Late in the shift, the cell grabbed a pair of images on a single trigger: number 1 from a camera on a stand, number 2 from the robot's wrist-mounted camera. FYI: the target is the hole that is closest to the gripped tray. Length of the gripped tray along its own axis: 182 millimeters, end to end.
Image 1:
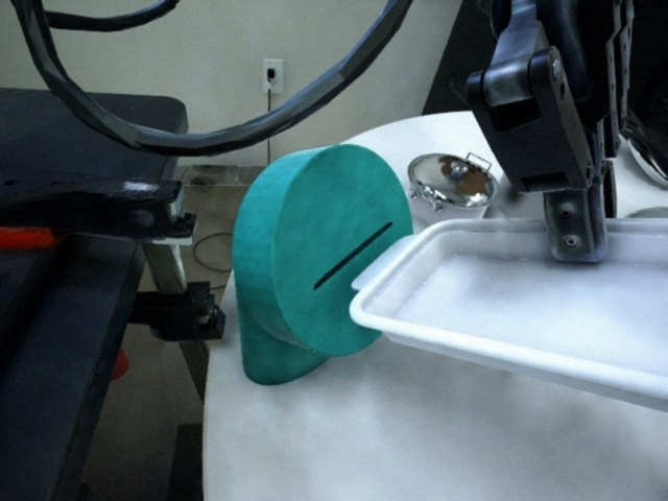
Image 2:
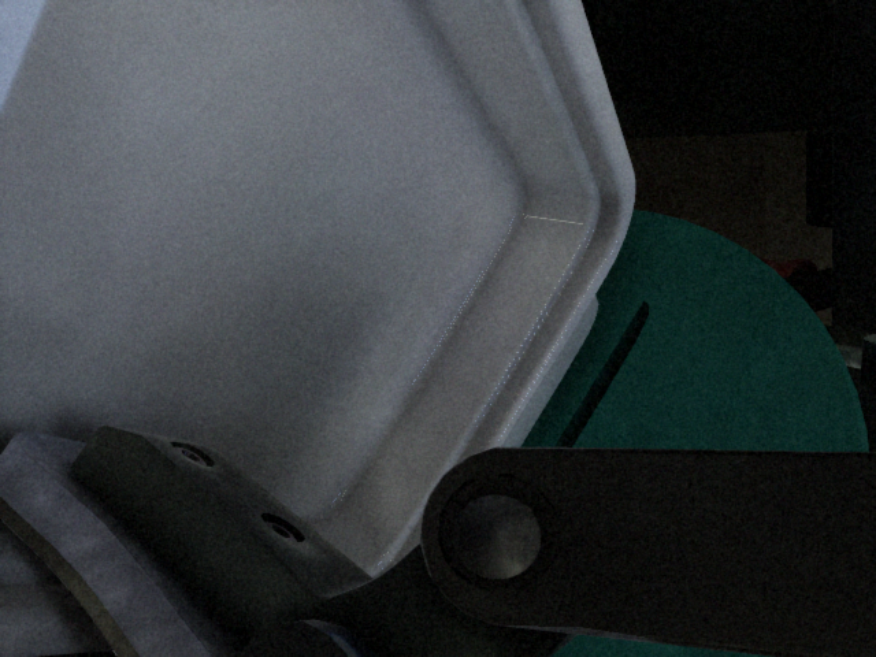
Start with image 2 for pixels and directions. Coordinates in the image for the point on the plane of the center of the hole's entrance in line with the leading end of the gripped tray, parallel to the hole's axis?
x=546, y=435
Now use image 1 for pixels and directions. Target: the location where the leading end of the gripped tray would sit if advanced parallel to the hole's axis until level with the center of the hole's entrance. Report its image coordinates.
x=358, y=258
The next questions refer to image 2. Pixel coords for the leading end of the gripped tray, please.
x=531, y=423
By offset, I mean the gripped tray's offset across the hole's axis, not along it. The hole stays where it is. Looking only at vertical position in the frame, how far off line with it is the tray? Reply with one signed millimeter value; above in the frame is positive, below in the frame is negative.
+2.9 mm
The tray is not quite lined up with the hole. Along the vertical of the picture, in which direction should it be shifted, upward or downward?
Downward
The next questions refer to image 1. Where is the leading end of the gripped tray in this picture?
x=375, y=260
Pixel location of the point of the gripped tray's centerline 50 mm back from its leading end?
x=459, y=267
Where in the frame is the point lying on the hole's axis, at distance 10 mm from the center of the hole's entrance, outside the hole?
x=370, y=252
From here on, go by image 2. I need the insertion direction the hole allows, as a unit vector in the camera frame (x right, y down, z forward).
[0.39, 0.33, 0.86]
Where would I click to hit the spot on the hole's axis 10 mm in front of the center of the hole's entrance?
x=552, y=437
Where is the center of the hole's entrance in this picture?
x=563, y=446
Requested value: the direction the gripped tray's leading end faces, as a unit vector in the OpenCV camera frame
[0.39, 0.32, 0.87]
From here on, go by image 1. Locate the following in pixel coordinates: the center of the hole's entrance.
x=356, y=251
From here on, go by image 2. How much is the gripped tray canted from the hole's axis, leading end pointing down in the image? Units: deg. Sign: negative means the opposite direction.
-1
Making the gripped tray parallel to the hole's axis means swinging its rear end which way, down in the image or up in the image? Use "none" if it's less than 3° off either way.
none
